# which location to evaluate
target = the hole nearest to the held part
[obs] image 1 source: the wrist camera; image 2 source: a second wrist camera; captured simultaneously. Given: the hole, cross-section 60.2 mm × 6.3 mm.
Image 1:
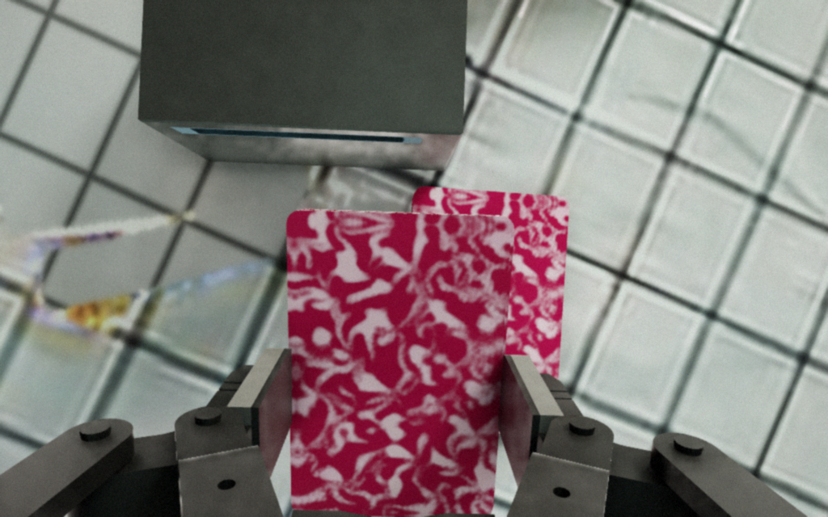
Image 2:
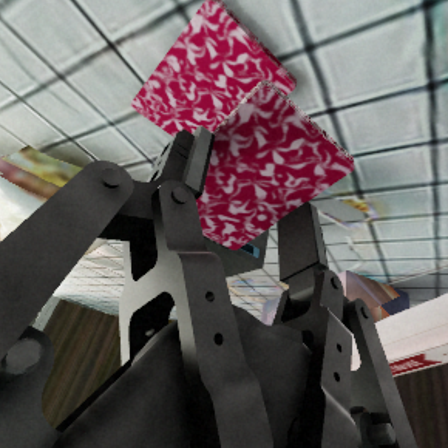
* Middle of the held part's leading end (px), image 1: (402, 211)
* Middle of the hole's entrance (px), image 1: (299, 135)
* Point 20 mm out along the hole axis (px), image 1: (296, 204)
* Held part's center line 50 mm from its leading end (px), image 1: (396, 391)
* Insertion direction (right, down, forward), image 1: [0.04, -1.00, 0.02]
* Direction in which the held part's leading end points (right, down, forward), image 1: [0.04, -0.98, -0.22]
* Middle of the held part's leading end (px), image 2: (194, 227)
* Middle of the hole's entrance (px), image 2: (221, 233)
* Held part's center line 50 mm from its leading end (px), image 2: (253, 178)
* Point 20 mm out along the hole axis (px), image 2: (239, 226)
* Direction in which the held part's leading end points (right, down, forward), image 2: [-0.67, 0.54, 0.51]
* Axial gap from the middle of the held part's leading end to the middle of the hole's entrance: 22.5 mm
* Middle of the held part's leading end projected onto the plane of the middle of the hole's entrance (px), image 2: (176, 237)
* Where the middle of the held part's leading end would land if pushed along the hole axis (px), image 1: (405, 124)

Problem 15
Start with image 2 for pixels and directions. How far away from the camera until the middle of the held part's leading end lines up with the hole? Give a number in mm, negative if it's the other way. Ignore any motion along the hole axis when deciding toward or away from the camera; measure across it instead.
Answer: 33.0

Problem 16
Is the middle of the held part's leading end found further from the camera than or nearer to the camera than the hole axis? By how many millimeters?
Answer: Nearer, 33.0 mm

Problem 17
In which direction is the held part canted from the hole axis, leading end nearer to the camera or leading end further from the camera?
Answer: Nearer

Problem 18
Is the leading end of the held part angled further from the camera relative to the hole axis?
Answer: No

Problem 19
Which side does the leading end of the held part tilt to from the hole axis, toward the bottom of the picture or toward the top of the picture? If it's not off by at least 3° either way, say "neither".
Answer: Down

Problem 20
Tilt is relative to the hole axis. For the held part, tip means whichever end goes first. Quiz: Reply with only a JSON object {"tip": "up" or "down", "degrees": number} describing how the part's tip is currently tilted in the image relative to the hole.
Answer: {"tip": "down", "degrees": 9}

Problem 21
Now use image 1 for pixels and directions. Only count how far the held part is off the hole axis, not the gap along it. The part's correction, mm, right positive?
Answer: -28.4 mm
